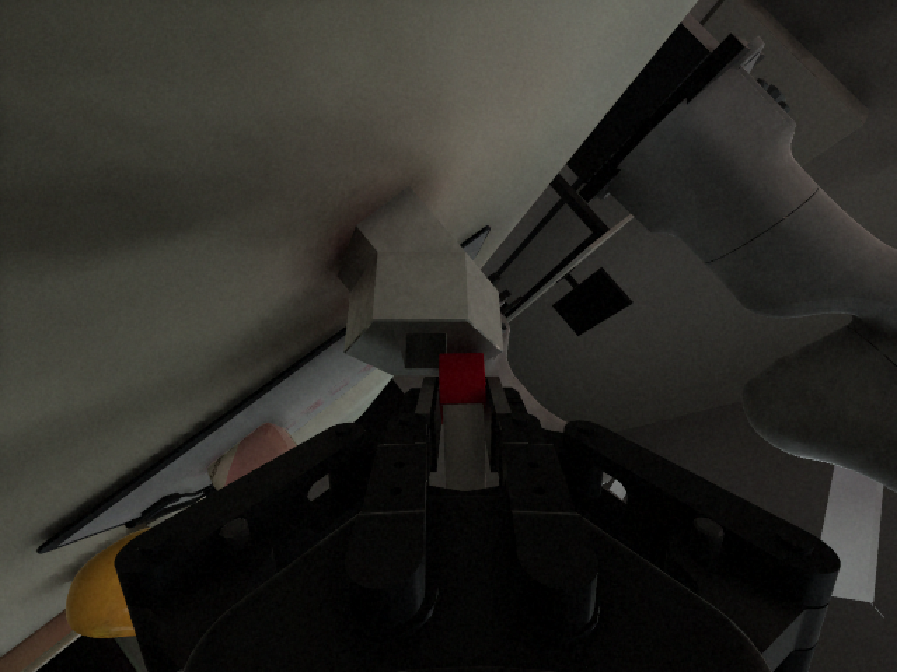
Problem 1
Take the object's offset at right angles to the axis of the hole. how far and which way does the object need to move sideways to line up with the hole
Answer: 16 mm left

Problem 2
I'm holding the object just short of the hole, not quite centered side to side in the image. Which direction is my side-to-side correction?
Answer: Leftward.

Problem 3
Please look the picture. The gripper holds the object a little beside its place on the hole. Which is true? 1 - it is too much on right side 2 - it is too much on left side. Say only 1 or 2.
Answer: 1

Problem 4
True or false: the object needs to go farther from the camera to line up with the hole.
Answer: False
